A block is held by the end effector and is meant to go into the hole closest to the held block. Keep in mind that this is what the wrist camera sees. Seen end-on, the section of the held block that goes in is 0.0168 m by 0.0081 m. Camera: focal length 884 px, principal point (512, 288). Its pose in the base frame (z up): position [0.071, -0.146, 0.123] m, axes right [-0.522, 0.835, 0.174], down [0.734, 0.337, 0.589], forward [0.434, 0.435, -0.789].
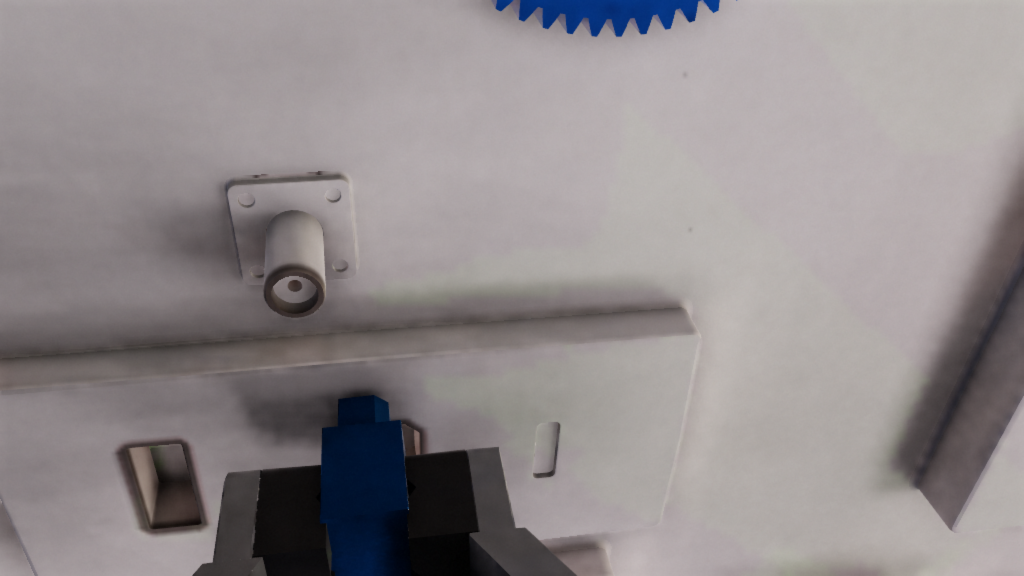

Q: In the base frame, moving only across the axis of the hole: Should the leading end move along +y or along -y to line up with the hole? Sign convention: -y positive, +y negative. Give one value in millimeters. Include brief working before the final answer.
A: Move right ≈ 2.9 mm, along [-0.50, 0.87, 0.00]
Move farther from the camera ≈ 10.5 mm, along [0.87, 0.50, 0.00]
y: 2.9 × 0.87 + 10.5 × 0.5 = 7.8 mm
So: -7.8
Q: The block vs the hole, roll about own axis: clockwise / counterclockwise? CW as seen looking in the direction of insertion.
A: counterclockwise
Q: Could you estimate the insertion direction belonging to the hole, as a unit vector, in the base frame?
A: [0.00, 0.00, -1.00]
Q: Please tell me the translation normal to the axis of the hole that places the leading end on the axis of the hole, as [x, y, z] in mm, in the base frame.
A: [7.6, 7.7, 0.0]
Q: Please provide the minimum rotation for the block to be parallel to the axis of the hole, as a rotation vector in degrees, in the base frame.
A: [-1, -1, 0]
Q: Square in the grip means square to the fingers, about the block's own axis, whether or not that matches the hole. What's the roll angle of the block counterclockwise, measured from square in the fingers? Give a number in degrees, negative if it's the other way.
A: 2
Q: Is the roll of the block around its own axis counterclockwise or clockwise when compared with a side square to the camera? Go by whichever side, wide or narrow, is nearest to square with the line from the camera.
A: counterclockwise
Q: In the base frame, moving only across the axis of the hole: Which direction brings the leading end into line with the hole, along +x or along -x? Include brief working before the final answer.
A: Move right ≈ 2.9 mm, along [-0.50, 0.87, 0.00]
Move farther from the camera ≈ 10.5 mm, along [0.87, 0.50, 0.00]
x: 2.9 × -0.5 + 10.5 × 0.87 = 7.7 mm
So: +x
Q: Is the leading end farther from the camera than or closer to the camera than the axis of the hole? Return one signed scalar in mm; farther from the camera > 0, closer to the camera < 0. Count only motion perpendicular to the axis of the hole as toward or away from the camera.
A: -10.5
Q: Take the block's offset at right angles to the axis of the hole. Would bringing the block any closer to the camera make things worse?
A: Yes
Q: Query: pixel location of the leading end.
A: (368, 432)
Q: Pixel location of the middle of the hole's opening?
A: (388, 466)
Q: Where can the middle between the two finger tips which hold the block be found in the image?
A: (369, 480)
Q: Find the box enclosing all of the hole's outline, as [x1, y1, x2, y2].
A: [352, 425, 421, 506]
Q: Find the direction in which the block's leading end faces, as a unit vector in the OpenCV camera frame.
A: [-0.16, -0.59, 0.79]
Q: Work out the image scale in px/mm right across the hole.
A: 5.8
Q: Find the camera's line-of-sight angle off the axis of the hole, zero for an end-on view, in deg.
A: 48
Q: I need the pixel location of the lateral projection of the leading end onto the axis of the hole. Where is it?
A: (388, 473)
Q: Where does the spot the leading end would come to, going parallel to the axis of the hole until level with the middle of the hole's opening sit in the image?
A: (367, 425)
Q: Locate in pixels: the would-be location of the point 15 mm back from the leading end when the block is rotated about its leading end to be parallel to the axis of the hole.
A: (372, 502)
